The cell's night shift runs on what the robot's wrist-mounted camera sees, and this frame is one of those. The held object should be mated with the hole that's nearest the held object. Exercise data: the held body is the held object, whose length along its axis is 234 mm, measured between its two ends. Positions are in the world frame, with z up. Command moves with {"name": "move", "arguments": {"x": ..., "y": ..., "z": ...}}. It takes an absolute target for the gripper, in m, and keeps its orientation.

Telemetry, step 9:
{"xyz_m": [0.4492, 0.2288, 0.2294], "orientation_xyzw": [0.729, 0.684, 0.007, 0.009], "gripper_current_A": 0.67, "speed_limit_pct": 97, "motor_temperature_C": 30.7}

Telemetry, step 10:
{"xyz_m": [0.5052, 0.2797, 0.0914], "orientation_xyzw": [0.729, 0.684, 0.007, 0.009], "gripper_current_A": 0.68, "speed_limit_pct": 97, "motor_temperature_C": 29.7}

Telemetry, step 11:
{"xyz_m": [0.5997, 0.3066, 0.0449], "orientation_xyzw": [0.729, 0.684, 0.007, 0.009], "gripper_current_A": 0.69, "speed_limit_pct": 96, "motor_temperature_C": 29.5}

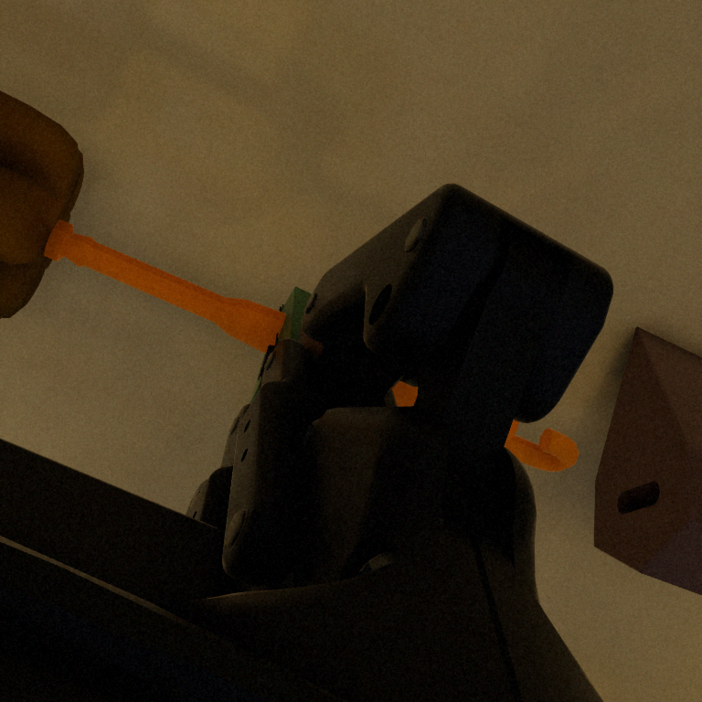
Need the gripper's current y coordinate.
0.3066 m
